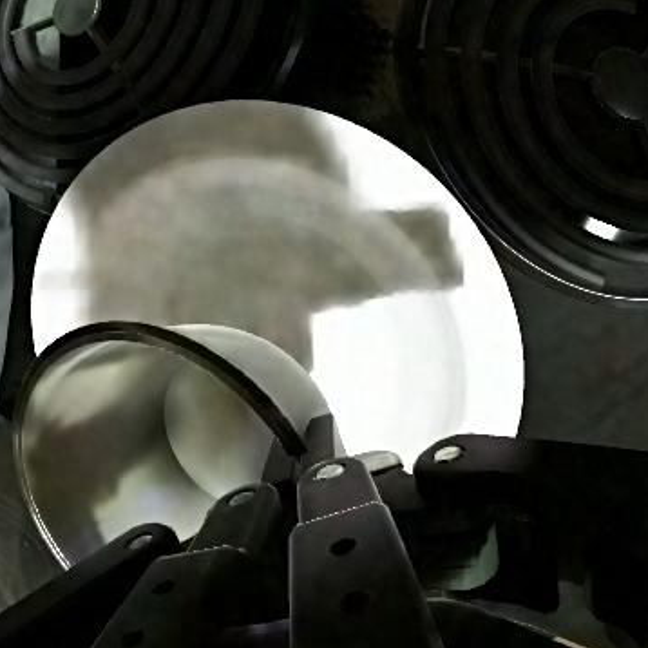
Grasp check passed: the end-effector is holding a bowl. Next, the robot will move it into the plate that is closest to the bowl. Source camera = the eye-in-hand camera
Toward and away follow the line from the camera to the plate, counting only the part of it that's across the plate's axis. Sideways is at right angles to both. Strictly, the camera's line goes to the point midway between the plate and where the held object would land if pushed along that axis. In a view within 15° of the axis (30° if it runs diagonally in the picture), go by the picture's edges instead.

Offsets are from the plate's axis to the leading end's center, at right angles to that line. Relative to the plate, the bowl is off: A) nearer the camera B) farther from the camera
A
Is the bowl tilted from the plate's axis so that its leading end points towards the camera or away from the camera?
Away
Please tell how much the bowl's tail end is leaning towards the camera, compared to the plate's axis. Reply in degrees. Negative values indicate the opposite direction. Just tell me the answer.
4
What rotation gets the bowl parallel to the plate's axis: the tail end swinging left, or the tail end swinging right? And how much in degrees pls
6 degrees right
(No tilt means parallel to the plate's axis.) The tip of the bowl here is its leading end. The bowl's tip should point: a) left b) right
a
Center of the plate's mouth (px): (229, 387)
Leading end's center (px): (240, 432)
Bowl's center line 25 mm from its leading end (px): (206, 462)
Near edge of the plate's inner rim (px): (386, 202)
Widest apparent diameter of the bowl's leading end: 189 px
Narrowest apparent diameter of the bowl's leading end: 156 px
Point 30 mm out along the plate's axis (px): (198, 420)
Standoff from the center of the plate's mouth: 36 mm
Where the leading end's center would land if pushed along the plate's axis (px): (273, 388)
